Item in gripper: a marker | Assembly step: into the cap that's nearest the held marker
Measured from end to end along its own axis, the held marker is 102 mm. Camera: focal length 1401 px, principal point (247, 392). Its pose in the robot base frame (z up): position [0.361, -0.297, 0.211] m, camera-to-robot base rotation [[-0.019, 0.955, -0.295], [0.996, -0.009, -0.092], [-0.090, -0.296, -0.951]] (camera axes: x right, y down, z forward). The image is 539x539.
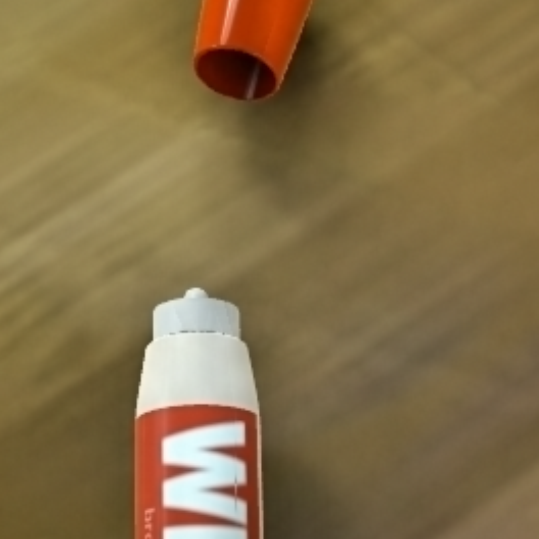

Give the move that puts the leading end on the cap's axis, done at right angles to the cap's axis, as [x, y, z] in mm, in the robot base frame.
[-0.4, -3.4, -2.8]
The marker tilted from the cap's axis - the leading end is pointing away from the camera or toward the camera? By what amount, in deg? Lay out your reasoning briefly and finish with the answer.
If it were straight, the marker would be seen about 65° from end-on
It's seen about 69° from end-on
Its tail end leans 69 - 65 = 4° away from the camera, so its leading end points toward the camera
Answer: toward, 4°
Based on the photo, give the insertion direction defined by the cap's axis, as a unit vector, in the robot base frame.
[-0.97, 0.20, -0.10]
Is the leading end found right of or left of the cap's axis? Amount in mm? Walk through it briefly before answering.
Leading end at (195, 288), cap at (236, 74)
Gap along the axis ≈ 40.3 mm
Pushed straight in, it lands at (255, 67)
Its miss has a component of 17.1 px right
Scale that way ≈ 6.26 px/mm
Offset = 17.1 / 6.26 = 2.7 mm
Answer: right, 2.7 mm
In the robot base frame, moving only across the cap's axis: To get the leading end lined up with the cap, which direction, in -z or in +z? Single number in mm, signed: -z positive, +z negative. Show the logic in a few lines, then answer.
Move right ≈ -2.7 mm, along [0.22, 0.95, -0.22]
Move away from the camera ≈ 3.5 mm, along [0.06, -0.24, -0.97]
z: -2.7 × -0.22 + 3.5 × -0.97 = -2.8 mm
Answer: +2.8
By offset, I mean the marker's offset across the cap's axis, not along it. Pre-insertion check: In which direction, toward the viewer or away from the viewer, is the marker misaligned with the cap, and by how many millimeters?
Toward the viewer, 3.5 mm
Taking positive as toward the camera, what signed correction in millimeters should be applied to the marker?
-3.5 mm
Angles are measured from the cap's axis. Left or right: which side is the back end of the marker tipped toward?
Right
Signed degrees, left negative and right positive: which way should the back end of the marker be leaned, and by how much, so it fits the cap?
-15°
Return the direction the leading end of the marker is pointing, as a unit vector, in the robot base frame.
[-1.00, -0.04, 0.01]
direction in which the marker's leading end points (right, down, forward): [-0.02, -0.96, 0.28]
